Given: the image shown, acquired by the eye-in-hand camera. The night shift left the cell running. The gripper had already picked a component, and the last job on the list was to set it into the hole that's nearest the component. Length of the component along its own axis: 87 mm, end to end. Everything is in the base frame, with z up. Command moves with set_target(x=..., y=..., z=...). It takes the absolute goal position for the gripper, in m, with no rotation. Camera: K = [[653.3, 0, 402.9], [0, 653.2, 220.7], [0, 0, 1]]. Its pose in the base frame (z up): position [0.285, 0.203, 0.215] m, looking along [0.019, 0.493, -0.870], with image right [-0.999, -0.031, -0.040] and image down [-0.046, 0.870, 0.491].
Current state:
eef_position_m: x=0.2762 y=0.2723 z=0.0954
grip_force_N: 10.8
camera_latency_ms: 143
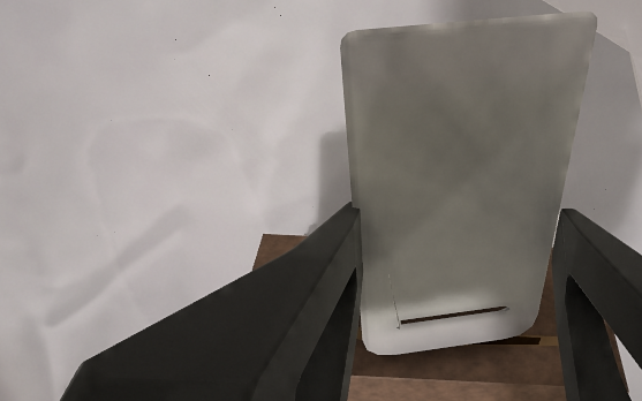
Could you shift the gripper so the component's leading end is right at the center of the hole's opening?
set_target(x=0.2756, y=0.2744, z=0.0900)
